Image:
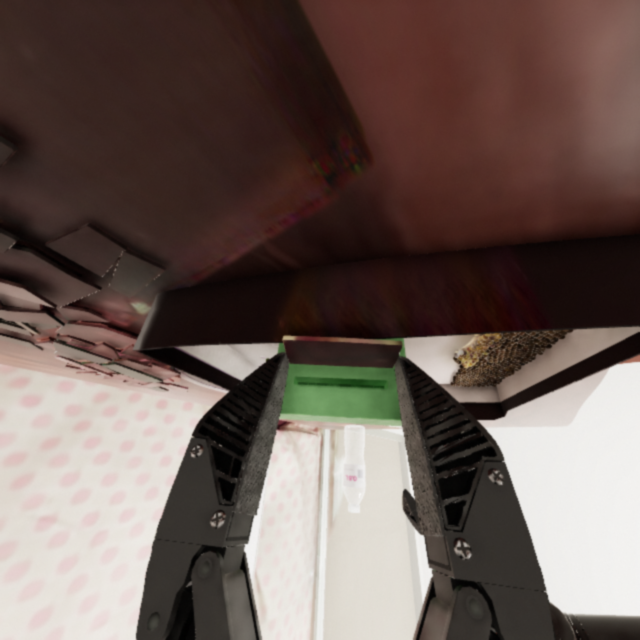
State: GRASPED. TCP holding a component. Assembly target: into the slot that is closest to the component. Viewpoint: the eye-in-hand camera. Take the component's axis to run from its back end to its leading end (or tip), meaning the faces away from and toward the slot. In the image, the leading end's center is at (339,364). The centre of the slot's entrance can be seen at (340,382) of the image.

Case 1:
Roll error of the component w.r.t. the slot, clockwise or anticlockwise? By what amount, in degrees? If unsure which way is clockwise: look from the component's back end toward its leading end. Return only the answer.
clockwise, 1°
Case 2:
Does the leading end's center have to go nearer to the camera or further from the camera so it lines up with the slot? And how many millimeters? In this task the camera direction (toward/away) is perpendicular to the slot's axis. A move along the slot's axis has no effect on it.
nearer, 2.3 mm
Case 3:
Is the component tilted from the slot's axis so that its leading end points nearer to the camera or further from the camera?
nearer
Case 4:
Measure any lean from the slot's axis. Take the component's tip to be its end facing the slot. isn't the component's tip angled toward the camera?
yes
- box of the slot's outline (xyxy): [293, 376, 388, 388]
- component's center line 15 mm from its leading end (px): (340,350)
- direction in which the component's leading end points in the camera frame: [0.05, 0.65, 0.76]
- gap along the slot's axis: 28.1 mm
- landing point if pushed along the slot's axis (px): (340,379)
